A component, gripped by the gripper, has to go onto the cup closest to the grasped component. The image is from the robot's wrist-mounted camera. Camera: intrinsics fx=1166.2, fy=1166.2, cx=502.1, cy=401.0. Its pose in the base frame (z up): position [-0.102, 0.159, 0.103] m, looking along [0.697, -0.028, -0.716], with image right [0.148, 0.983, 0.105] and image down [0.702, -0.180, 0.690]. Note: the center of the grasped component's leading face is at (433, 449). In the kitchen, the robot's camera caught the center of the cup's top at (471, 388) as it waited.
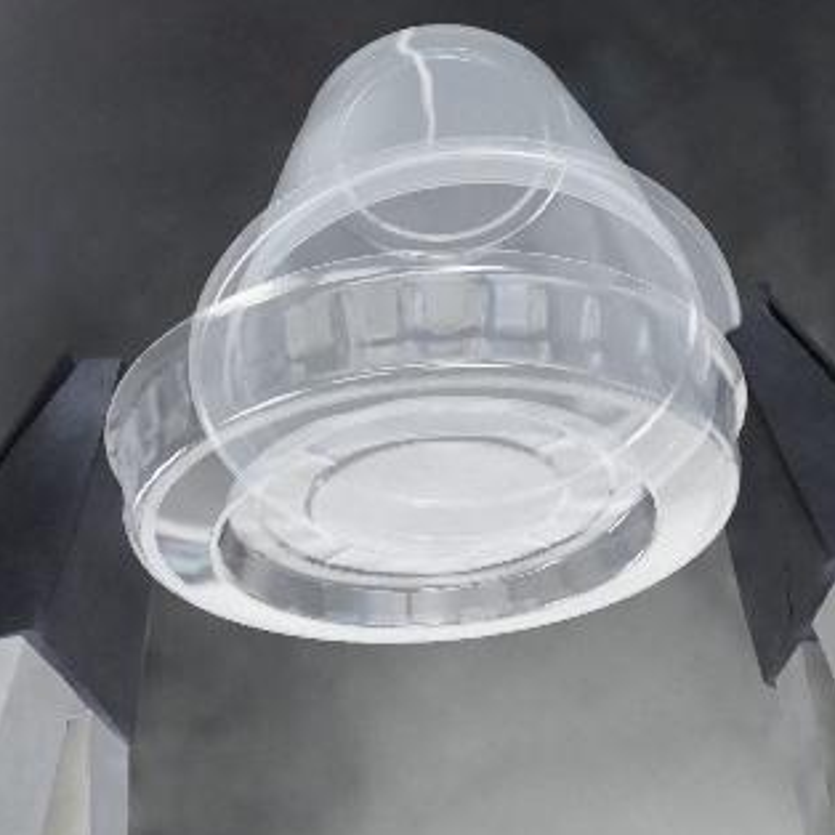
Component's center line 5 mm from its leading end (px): (438, 508)
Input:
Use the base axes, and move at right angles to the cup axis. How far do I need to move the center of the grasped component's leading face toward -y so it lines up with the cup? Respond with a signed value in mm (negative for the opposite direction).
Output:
-3.4
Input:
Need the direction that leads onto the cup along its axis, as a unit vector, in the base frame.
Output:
[0.00, 0.00, -1.00]
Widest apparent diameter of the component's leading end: 640 px
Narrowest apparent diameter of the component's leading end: 327 px
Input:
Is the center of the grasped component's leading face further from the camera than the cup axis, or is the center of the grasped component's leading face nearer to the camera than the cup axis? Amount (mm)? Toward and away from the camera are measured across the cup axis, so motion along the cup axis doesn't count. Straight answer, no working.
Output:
Further, 0.3 mm
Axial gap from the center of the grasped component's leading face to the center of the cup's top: 5.9 mm
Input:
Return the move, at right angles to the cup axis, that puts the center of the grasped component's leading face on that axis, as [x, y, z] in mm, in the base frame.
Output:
[0.1, 3.4, 0.0]
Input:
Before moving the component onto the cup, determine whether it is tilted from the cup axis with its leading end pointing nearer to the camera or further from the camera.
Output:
Nearer
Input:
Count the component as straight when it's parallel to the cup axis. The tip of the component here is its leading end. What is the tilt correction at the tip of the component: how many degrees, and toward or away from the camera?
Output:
14° away from the camera
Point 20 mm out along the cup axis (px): (497, 592)
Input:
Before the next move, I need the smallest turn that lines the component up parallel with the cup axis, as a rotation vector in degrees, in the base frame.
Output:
[-2, -14, 0]
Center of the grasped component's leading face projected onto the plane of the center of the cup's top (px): (428, 395)
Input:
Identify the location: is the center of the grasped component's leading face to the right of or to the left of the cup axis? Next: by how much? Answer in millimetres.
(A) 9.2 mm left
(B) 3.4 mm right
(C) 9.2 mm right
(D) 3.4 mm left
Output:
D
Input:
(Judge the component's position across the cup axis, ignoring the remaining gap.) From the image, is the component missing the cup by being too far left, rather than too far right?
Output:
Yes
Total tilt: 14°
